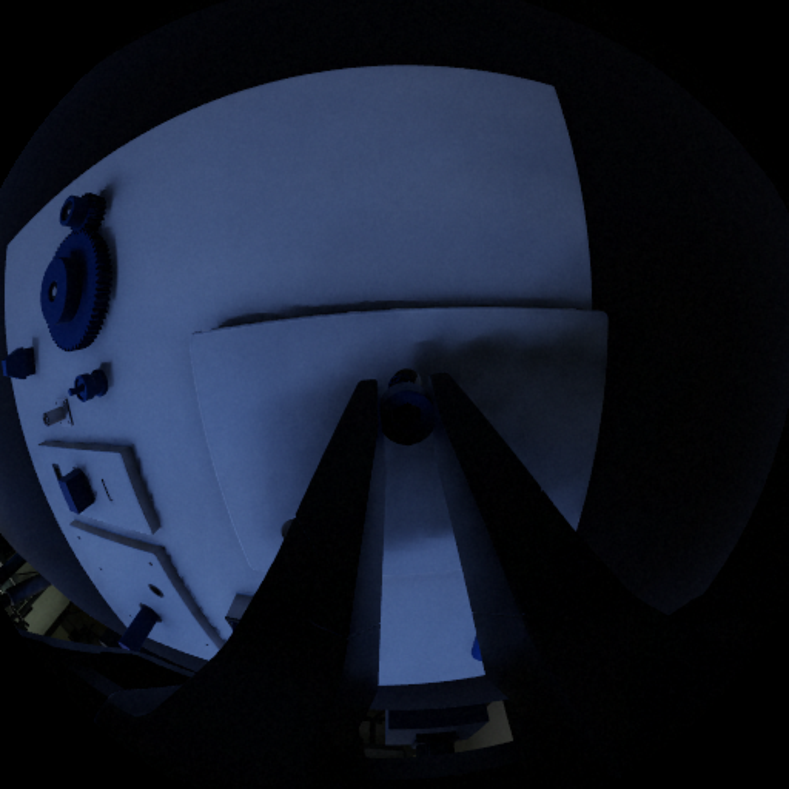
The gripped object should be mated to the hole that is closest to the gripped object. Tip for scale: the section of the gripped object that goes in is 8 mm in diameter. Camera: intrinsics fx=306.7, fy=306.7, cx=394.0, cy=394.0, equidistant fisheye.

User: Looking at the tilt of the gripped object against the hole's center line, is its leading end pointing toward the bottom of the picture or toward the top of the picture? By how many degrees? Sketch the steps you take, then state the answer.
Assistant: Leading end at (401, 385)
20 mm back along its center line: (405, 406)
If it were straight, that would be at (405, 404)
The difference has a component of 2.7 px toward the bottom of the picture
At about 4.04 px/mm, that's 2.7 / 4.04 = 0.7 mm
Its back end leans asin(0.7 / 20) = 2° that way, so its leading end points toward the top of the picture
Answer: 2 deg up
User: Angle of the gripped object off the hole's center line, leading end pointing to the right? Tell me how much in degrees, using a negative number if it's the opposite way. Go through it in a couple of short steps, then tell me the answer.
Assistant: Leading end at (401, 385)
20 mm back along its center line: (405, 406)
If it were straight, that would be at (405, 404)
The difference has a component of 0.5 px to the right
At about 4.2 px/mm, that's 0.5 / 4.2 = 0.1 mm
Its back end leans asin(0.1 / 20) = 0° that way
Answer: 0
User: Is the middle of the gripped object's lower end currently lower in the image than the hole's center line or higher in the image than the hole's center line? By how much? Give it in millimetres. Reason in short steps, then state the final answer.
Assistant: Leading end at (401, 385), hole at (406, 383)
Gap along the axis ≈ 2.4 mm
Pushed straight in, it lands at (401, 384)
Its miss has a component of 0.8 px toward the bottom of the picture
Scale that way ≈ 3.17 px/mm
Offset = 0.8 / 3.17 = 0.3 mm
Answer: 0.3 mm lower
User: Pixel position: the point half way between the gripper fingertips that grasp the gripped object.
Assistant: (399, 390)
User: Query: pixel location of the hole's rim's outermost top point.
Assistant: (406, 368)
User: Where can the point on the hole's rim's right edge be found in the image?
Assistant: (421, 383)
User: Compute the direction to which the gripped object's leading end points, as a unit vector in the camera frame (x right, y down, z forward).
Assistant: [-0.02, -0.28, 0.96]
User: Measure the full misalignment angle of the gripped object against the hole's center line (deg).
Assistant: 2
